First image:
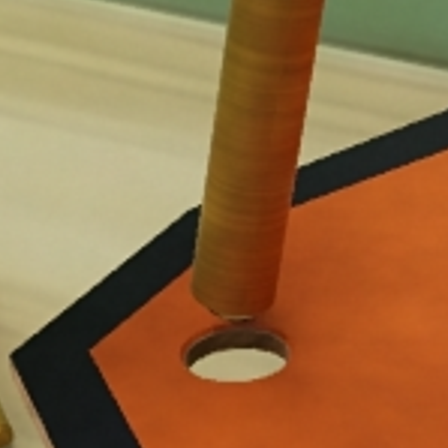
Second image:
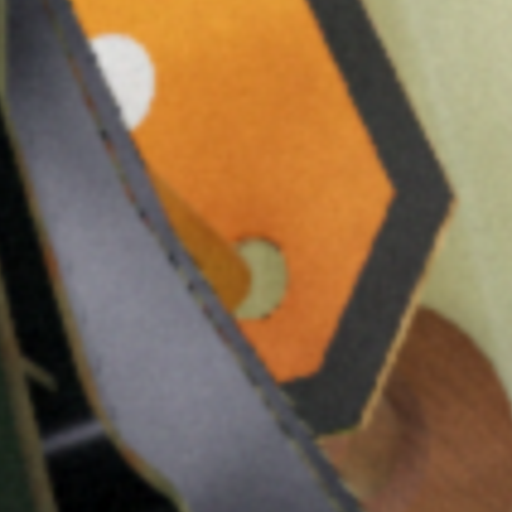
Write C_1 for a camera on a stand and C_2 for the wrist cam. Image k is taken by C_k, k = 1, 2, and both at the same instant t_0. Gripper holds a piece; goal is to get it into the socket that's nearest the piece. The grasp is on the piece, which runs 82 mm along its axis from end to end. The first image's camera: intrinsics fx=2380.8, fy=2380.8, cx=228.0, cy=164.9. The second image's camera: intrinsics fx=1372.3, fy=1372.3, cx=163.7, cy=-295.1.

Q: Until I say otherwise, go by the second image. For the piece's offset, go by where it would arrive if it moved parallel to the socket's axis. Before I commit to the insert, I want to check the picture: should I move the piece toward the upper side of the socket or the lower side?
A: Move it toward the upper side in the picture.

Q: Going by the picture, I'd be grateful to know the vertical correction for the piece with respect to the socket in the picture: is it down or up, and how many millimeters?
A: Up, 2.3 mm

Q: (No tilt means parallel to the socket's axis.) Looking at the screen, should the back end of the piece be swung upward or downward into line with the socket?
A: downward

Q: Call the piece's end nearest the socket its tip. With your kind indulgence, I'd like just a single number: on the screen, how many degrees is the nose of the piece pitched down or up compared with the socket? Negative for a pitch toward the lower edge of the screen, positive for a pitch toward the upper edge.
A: -9°

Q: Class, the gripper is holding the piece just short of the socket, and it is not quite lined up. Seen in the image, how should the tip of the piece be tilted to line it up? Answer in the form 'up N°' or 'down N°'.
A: up 9°

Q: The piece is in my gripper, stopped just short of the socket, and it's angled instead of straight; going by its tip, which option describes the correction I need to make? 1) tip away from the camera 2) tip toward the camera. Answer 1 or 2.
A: 1

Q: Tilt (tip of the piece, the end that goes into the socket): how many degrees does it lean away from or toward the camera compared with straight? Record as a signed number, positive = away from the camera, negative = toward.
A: -8°
